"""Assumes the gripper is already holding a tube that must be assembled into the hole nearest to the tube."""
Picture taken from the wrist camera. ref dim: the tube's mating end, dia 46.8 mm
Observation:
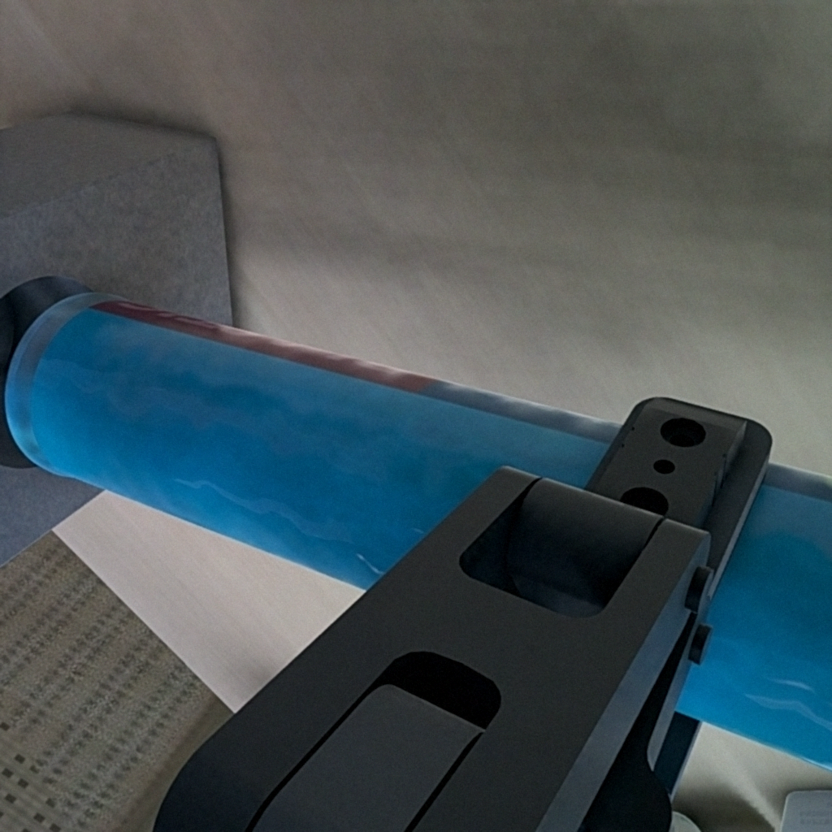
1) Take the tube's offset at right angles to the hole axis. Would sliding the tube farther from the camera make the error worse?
Yes
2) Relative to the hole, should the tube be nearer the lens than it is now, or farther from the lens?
Nearer
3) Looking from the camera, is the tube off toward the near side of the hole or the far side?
Far side
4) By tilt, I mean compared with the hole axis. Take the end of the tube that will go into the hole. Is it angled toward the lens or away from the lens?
Away from the lens
